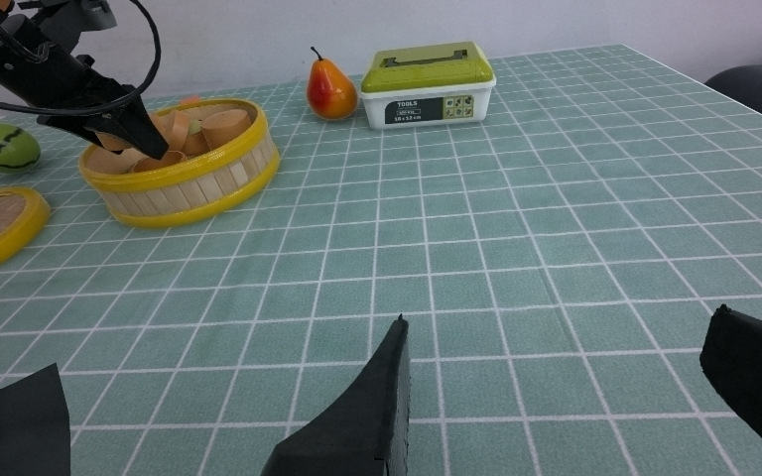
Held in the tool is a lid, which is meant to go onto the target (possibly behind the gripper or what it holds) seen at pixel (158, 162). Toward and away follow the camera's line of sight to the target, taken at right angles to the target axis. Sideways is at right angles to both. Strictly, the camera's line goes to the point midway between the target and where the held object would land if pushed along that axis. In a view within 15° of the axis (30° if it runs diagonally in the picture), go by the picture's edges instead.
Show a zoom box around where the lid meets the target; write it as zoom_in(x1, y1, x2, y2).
zoom_in(100, 100, 230, 230)
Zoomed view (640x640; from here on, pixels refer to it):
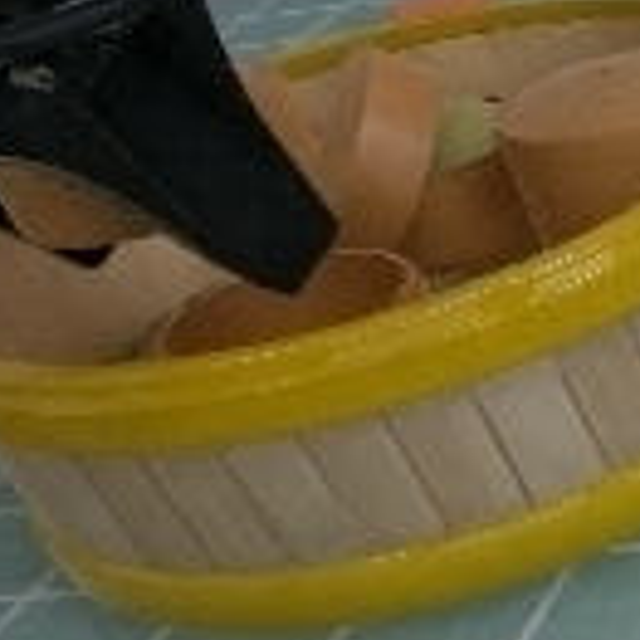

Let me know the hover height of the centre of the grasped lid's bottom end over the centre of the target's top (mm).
34.8

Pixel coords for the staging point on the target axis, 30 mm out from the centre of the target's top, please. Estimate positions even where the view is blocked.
(216, 192)

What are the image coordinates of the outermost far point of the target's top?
(262, 270)

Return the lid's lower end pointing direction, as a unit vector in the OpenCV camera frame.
[0.11, 0.77, 0.63]

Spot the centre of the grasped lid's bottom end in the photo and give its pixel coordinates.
(174, 186)

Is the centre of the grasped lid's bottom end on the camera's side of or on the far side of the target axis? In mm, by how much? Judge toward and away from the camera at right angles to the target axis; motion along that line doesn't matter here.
Can't tell exactly from this view: probably between 13.0 mm to the camera's side and 0.0 mm. A closer look or another angle would help.

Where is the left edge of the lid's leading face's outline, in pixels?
(22, 234)

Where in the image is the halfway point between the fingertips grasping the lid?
(213, 240)

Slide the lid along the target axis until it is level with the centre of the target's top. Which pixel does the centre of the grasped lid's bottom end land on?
(258, 322)

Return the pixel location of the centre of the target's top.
(286, 307)
